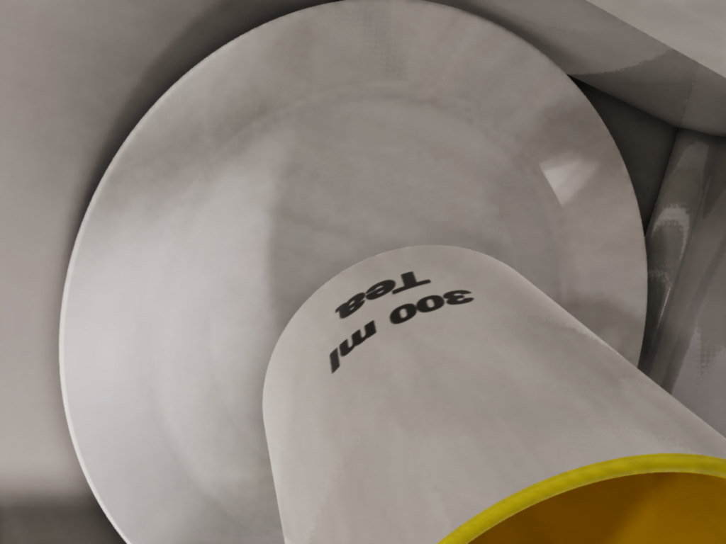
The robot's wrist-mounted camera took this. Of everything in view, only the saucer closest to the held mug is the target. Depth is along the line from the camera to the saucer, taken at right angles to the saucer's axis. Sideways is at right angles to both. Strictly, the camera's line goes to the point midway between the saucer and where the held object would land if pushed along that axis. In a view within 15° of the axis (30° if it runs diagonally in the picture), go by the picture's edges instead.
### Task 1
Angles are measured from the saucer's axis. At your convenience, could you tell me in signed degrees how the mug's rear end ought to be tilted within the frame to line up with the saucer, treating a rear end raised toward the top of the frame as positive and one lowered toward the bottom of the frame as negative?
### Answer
+14°
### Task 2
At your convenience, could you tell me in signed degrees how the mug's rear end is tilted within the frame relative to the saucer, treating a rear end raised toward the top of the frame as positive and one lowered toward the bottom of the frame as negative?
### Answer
-14°
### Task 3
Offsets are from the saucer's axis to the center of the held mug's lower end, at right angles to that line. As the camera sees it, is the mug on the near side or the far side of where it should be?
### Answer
the near side
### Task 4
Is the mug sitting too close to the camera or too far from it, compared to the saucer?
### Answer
Too close
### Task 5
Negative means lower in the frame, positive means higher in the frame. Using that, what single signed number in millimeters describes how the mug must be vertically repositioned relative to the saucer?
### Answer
+12 mm
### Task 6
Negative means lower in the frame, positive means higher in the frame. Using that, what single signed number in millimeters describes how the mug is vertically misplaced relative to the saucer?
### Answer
-12 mm
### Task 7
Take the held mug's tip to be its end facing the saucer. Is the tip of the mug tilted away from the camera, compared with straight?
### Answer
Yes
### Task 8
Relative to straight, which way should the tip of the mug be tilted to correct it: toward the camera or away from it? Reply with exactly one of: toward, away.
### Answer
toward
